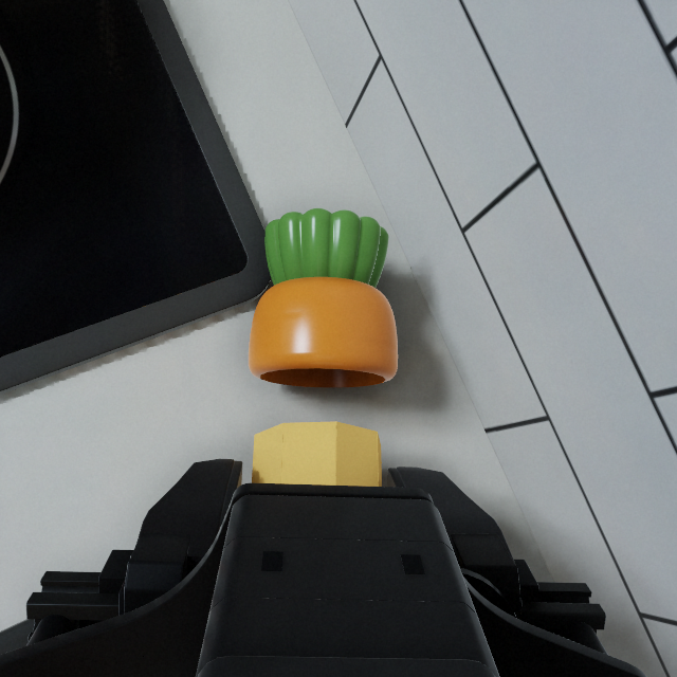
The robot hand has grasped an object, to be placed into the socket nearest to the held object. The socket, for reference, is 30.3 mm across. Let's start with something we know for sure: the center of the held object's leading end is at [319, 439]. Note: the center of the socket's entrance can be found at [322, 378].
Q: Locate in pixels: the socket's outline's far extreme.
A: [322, 387]
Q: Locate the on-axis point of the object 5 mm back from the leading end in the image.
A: [318, 460]
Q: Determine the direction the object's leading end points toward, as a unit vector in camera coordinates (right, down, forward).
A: [0.01, -0.92, 0.40]
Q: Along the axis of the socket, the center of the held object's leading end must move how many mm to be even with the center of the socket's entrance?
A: 14.9 mm
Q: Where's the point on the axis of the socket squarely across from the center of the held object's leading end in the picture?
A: [321, 439]
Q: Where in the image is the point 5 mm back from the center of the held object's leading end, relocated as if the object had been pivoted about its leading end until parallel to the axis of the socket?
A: [318, 460]
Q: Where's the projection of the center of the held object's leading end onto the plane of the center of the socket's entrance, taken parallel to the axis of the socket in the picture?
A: [320, 378]
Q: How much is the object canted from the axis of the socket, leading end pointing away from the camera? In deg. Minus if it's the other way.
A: 12
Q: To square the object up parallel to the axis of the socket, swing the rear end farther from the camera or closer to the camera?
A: farther
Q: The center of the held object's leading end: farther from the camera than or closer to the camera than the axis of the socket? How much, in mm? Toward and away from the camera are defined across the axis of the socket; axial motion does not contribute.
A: farther, 0.1 mm
